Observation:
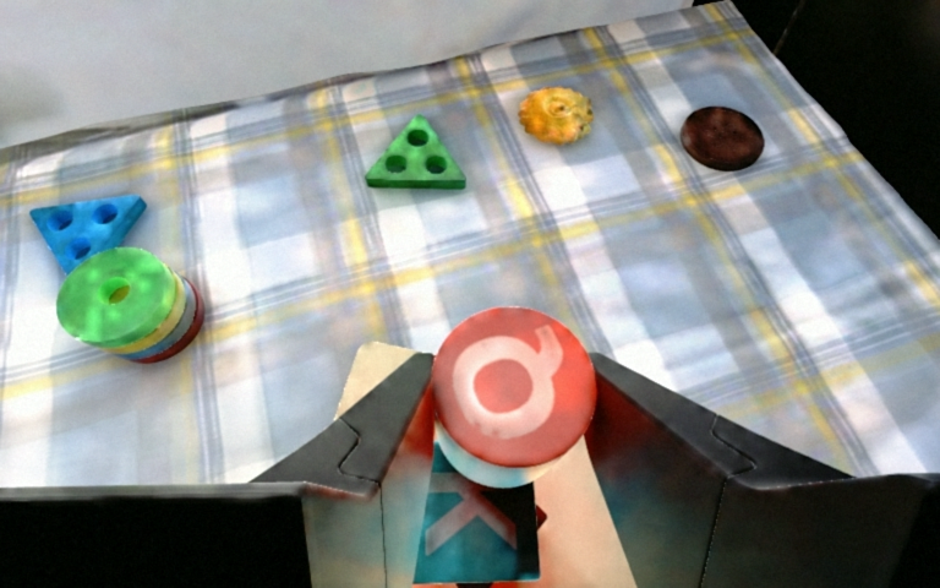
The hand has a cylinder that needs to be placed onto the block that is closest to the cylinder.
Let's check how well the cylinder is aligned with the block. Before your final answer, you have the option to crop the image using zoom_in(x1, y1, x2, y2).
zoom_in(240, 178, 650, 588)
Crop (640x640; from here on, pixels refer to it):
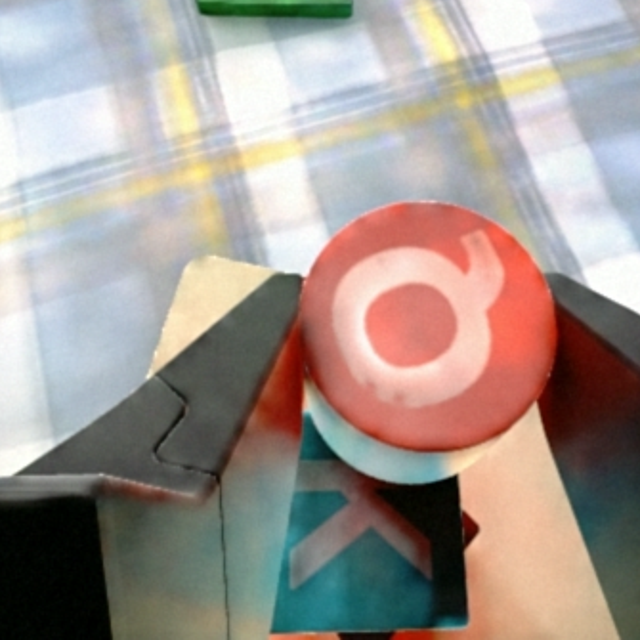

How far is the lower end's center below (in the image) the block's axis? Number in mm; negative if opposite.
-18.8

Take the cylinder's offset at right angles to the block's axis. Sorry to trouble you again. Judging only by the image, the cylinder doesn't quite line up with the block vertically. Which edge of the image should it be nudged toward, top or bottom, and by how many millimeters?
Bottom, 18.8 mm

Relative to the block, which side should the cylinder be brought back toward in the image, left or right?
Left

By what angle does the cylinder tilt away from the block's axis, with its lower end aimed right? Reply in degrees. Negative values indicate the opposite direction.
-1.2
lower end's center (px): (407,374)
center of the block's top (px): (359,513)
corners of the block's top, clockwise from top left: (258,409), (455,404), (472,630), (251,636)
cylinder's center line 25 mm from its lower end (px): (425,324)
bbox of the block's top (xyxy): [251, 404, 472, 636]
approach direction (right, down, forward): [-0.01, 0.45, 0.89]
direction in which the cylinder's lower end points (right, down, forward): [-0.04, 0.45, 0.89]

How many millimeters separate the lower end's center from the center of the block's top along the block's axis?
Hard to tell from nearly end-on: about 0 to 13 mm. A side view would help.
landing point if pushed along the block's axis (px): (406,379)
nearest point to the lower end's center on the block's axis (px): (360,511)
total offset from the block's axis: 20.0 mm
